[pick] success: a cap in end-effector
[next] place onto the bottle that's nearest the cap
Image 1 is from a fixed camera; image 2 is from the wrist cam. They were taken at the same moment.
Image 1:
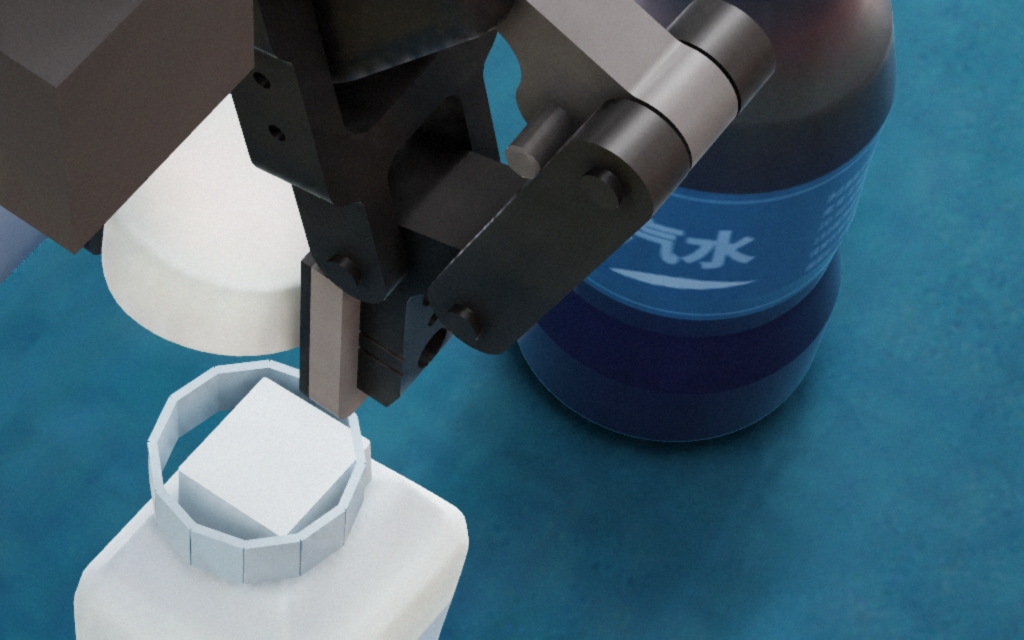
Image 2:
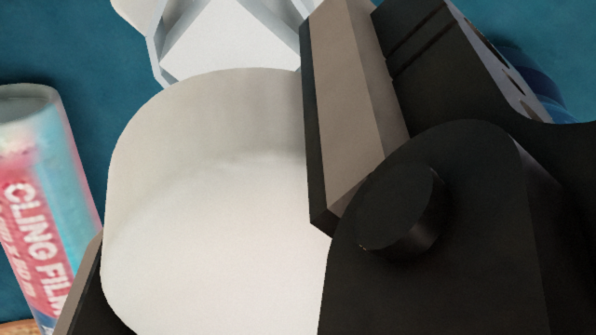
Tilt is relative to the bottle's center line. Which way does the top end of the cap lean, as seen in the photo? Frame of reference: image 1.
Right

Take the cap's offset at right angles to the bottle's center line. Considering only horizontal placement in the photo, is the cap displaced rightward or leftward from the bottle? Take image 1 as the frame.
It's displaced leftward.

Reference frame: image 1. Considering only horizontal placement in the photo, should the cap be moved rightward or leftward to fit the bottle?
It should be moved rightward.

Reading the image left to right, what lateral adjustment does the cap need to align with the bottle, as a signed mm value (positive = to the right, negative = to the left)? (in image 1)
+4 mm

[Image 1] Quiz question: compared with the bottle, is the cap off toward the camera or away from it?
Away from it

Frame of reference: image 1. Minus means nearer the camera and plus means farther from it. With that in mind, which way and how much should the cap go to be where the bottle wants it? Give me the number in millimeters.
-5 mm

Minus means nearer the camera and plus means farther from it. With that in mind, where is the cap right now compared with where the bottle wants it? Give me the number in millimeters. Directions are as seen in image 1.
+5 mm

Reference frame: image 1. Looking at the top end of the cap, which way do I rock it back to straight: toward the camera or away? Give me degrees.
Toward the camera, 6.9°

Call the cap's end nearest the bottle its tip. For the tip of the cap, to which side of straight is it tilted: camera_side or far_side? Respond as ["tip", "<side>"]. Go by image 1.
["tip", "camera_side"]

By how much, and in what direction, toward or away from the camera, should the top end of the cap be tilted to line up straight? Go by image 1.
6.9° toward the camera
